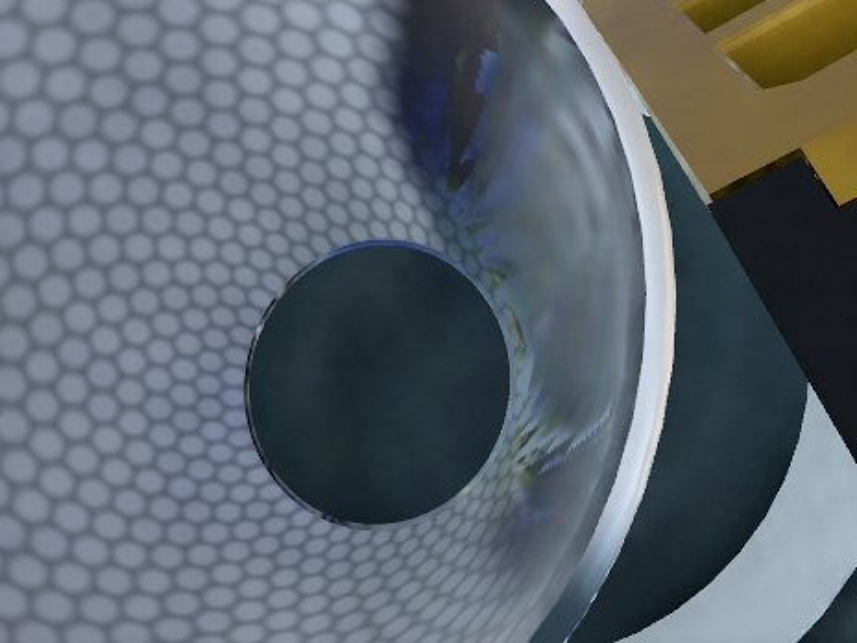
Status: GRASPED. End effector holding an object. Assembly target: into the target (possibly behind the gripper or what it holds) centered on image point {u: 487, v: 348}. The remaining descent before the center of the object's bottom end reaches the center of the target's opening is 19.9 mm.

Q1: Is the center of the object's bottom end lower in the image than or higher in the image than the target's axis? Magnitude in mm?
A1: Lower, 8.9 mm

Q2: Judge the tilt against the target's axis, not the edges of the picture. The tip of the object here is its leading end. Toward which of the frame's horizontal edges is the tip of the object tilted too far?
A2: Toward the top edge

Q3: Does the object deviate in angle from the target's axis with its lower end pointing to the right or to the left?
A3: Right

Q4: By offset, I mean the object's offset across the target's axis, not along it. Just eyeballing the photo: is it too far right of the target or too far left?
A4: It's too far left.

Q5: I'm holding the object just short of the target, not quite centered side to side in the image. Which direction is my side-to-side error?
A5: Leftward.

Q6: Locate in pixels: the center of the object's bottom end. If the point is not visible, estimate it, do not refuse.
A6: (374, 381)

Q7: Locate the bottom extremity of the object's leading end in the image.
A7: (388, 545)

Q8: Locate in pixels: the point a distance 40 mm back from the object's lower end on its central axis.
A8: (189, 316)

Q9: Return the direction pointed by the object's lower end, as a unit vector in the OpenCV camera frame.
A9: [0.43, 0.24, 0.87]

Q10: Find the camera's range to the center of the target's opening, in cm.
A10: 16.4 cm

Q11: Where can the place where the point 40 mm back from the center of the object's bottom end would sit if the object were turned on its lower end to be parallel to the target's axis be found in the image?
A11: (217, 239)

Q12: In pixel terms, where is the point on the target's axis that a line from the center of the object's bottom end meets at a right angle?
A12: (441, 291)

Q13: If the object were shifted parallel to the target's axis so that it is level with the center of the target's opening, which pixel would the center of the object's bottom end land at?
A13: (427, 429)
